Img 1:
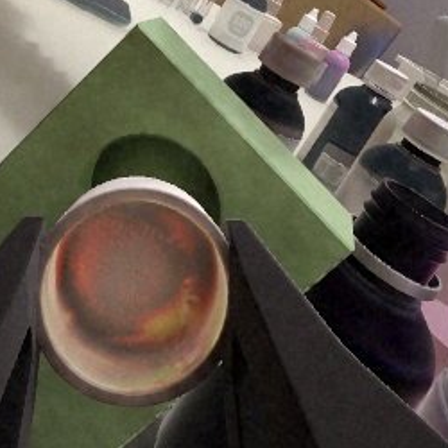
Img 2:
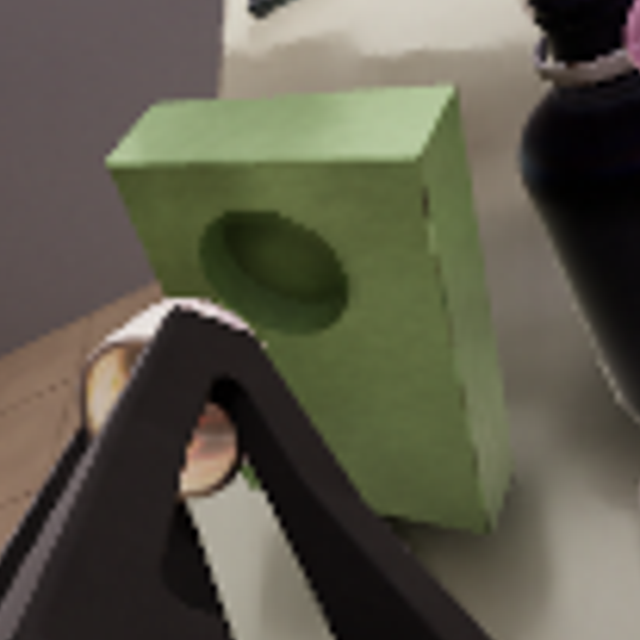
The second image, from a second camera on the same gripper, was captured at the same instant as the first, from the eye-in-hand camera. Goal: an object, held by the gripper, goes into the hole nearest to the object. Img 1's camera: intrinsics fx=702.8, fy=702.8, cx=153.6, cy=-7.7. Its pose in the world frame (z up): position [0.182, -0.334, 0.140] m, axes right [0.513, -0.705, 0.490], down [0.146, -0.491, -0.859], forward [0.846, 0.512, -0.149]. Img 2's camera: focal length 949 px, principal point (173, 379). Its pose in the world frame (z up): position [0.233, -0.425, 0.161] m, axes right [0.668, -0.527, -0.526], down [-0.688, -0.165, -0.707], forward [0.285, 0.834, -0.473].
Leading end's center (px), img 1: (135, 263)
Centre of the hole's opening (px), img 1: (146, 207)
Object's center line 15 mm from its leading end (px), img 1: (135, 294)
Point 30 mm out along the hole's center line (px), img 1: (100, 265)
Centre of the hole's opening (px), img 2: (272, 274)
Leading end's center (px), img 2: (201, 372)
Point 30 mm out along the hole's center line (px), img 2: (204, 385)
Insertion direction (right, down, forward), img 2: [0.45, -0.70, 0.55]
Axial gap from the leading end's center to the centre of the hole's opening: 33.0 mm
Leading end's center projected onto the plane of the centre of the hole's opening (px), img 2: (278, 248)
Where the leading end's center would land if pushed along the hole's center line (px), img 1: (179, 199)

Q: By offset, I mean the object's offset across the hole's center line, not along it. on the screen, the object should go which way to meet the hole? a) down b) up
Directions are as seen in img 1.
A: a

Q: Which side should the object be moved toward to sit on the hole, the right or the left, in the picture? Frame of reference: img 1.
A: left

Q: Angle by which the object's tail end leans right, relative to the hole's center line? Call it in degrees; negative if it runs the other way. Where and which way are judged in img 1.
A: 15

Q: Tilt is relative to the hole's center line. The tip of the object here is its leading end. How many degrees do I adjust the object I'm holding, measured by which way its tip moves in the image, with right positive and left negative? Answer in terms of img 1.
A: 15°

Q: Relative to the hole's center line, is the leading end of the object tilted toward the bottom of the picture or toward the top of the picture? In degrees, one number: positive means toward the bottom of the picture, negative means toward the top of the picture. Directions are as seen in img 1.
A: 7

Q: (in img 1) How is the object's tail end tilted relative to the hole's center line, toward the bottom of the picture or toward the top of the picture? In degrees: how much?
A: Up, 7°
